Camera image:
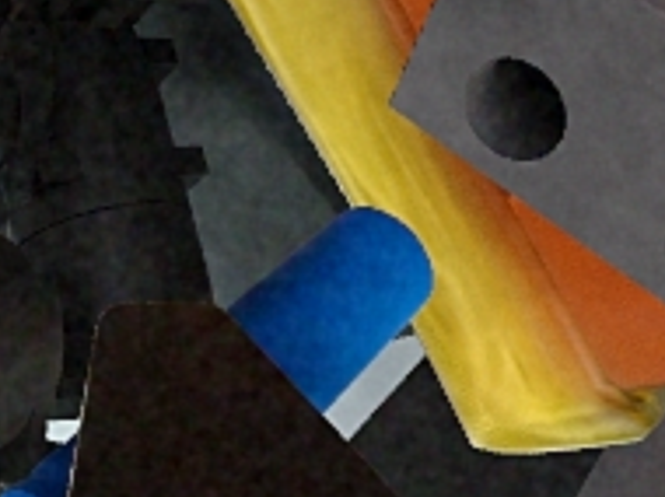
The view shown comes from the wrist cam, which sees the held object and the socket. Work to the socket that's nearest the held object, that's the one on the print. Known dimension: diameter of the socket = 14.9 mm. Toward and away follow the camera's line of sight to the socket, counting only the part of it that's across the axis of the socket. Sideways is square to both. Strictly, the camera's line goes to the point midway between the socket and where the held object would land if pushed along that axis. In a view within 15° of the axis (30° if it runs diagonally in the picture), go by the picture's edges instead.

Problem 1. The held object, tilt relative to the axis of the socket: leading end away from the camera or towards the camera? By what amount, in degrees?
0 degrees

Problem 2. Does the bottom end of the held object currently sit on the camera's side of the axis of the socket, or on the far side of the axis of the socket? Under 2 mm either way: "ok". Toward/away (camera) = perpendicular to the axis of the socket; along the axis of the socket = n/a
Far side

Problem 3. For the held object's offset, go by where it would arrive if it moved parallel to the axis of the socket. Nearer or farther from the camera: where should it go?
nearer

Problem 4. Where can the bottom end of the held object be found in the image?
[383, 257]

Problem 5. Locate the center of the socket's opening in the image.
[513, 110]

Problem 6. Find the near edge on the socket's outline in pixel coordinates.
[549, 77]

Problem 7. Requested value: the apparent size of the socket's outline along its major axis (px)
112 px

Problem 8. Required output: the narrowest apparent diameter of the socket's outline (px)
93 px

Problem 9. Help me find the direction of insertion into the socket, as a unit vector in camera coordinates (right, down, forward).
[0.57, -0.35, 0.74]

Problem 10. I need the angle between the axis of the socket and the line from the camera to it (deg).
34 degrees

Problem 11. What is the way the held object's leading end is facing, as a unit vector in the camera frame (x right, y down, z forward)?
[0.56, -0.37, 0.74]

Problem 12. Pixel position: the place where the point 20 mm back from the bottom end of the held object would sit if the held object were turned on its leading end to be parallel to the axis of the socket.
[278, 351]

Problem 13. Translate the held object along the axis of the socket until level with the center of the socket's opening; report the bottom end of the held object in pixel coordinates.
[493, 159]

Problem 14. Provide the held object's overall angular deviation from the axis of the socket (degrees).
1 degree
